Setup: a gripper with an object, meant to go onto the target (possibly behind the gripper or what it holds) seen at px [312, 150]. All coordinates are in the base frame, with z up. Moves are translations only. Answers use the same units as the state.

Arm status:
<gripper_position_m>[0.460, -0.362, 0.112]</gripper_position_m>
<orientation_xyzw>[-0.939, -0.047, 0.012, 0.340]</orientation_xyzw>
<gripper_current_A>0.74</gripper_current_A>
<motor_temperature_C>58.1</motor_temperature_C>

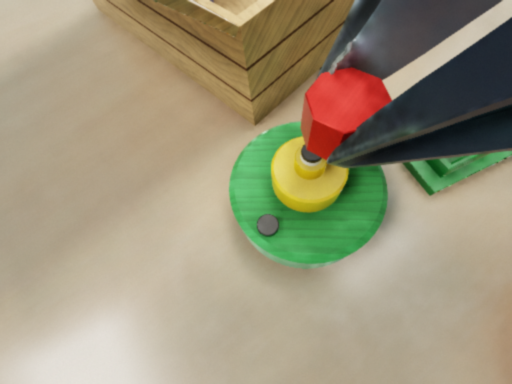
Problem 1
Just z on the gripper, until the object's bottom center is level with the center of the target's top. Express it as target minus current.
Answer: [0.000, 0.000, -0.010]
